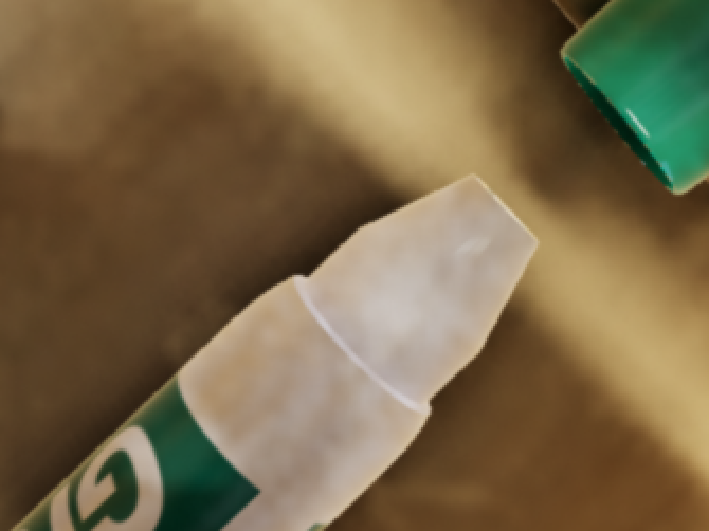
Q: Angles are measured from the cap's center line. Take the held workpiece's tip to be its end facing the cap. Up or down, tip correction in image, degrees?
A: Down 4°
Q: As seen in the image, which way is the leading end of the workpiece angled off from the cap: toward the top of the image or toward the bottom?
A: top
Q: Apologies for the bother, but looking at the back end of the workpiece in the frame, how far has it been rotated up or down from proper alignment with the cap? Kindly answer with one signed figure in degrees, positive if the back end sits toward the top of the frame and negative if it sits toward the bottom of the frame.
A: -4°
